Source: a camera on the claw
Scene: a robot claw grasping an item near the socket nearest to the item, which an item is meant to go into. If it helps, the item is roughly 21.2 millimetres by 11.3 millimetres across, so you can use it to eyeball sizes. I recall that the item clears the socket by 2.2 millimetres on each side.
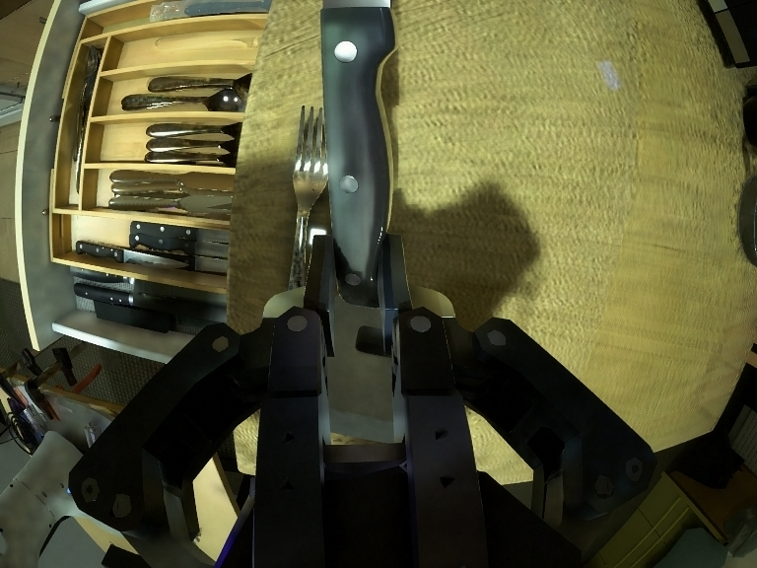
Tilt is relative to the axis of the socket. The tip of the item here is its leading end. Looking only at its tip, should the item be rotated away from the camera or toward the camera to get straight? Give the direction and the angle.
Away from the camera, 4°
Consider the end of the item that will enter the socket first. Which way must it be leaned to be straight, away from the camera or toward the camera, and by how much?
Away from the camera, 4°
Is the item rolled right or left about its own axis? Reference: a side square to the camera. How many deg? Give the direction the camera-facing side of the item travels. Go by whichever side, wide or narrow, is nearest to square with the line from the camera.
Left, 13°
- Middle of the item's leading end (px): [365, 299]
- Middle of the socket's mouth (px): [381, 342]
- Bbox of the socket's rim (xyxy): [353, 324, 408, 360]
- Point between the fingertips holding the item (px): [358, 255]
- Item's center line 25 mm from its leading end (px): [364, 253]
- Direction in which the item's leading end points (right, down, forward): [-0.01, 0.71, 0.70]
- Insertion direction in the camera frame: [-0.14, 0.64, 0.75]
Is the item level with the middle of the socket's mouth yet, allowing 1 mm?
No
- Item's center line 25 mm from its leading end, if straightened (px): [373, 257]
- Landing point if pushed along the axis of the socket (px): [358, 337]
